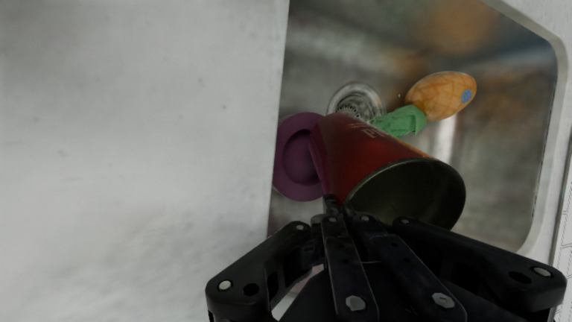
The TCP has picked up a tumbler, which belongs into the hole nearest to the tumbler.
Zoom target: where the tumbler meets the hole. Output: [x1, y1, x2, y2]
[290, 10, 570, 290]
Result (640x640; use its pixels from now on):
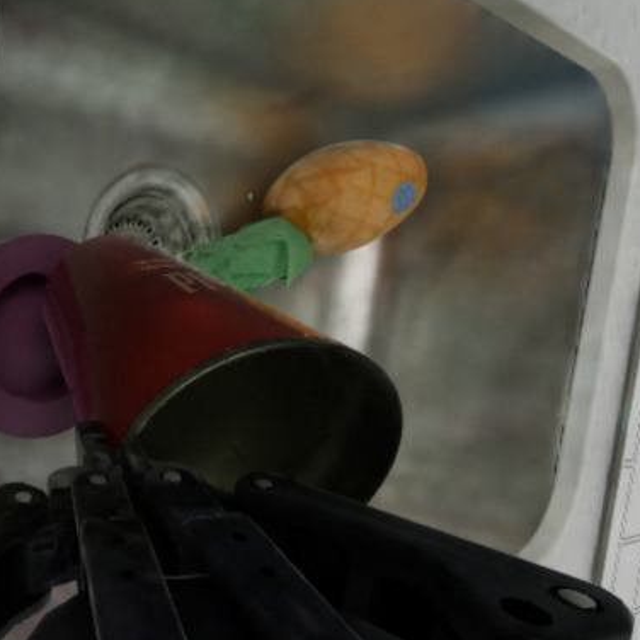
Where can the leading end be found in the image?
[105, 296]
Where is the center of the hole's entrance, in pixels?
[43, 338]
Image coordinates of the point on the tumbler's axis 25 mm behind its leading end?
[121, 315]
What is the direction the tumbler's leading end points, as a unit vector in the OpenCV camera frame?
[-0.12, -0.45, 0.88]
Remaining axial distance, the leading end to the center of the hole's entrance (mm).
21.5 mm
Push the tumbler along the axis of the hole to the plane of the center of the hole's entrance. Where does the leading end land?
[83, 296]
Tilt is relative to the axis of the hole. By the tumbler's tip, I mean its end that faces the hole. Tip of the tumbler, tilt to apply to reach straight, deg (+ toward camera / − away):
14°
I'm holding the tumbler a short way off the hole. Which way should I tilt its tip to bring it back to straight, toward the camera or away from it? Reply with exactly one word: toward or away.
toward
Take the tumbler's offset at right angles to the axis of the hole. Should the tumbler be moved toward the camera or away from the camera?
toward the camera
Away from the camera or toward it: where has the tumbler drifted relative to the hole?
Away from it
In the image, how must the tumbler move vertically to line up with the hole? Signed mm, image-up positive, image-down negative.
-25.5 mm
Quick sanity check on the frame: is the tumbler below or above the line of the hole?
Above
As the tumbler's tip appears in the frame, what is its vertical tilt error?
Tip tilted up
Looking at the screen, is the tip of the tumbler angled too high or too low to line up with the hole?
Too high
